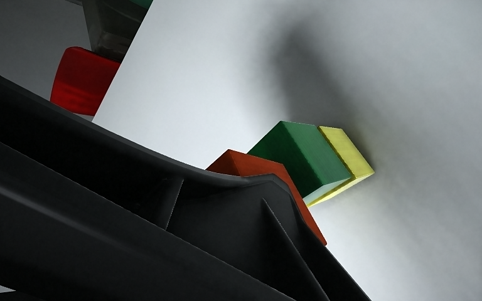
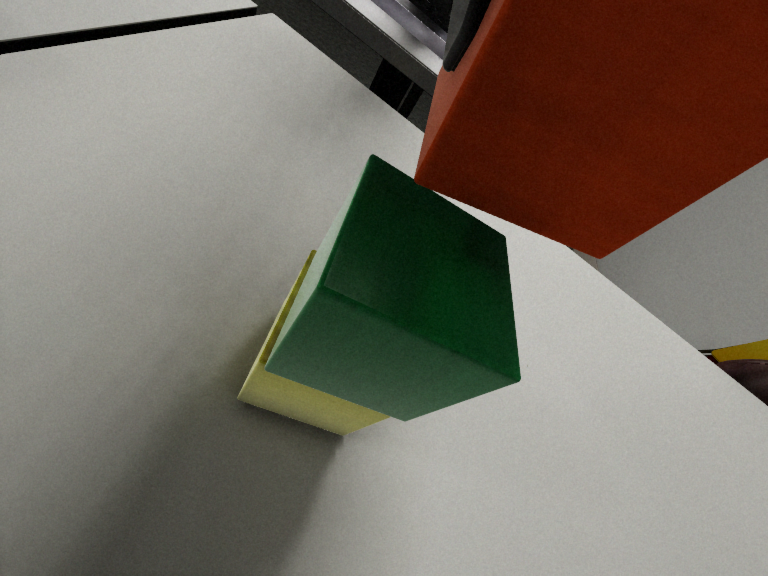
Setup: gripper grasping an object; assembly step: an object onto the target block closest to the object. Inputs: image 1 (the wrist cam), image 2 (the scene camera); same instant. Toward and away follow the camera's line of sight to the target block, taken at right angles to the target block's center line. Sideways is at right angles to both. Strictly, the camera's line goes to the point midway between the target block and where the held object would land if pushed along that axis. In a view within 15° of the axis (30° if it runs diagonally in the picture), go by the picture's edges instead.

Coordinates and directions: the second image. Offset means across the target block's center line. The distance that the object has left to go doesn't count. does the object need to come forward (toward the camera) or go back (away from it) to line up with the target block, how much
forward, 29 mm
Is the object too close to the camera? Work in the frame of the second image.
No.
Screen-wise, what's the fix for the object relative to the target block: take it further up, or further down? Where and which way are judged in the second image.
Take it further down on the screen.
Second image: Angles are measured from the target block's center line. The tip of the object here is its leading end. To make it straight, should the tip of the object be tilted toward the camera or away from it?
The tip should be tilted 10.6° toward the camera.
